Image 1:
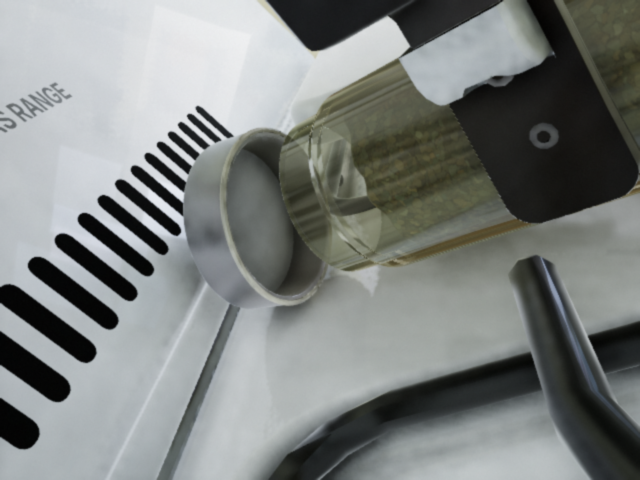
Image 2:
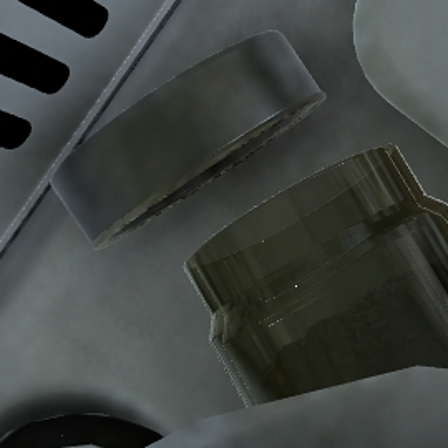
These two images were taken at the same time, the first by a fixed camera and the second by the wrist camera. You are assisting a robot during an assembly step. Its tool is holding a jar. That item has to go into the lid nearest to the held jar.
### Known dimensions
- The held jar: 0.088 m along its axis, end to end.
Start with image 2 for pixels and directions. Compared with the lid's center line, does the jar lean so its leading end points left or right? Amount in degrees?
4° right
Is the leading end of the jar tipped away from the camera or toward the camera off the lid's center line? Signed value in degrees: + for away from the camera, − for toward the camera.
+9
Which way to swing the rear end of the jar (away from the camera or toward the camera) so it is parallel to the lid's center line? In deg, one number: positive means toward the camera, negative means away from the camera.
-9
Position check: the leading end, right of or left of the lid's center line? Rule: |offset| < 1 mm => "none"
Right
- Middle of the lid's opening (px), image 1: (282, 215)
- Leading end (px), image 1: (335, 194)
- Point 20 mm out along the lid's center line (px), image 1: (350, 200)
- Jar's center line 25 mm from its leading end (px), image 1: (417, 160)
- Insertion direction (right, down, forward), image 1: [-0.83, 0.16, 0.53]
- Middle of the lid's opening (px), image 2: (210, 174)
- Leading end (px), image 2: (290, 206)
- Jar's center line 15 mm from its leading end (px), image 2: (335, 285)
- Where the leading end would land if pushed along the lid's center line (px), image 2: (249, 147)
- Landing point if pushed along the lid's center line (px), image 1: (297, 203)
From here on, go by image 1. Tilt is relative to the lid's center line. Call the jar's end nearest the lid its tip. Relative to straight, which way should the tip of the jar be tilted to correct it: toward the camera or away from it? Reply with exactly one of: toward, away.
toward
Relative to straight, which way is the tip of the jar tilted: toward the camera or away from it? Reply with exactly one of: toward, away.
away
